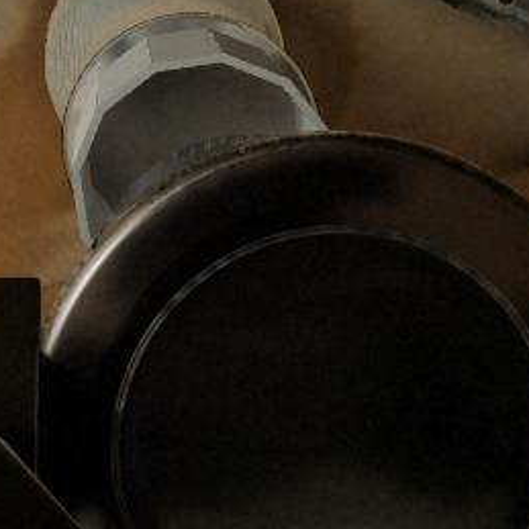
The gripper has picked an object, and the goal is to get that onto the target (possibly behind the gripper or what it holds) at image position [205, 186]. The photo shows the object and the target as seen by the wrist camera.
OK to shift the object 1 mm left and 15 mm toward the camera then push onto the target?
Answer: No. Swing the object's back end 3 degrees left, pivoting on its leading end. Then make that move, and slide it straight on.
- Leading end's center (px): (246, 292)
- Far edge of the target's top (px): (245, 310)
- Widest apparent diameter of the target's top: 269 px
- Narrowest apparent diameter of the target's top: 260 px
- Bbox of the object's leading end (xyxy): [86, 133, 405, 448]
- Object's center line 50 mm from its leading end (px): (312, 407)
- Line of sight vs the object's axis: 17 degrees
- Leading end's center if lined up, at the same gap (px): (210, 203)
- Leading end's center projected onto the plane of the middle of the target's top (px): (240, 272)
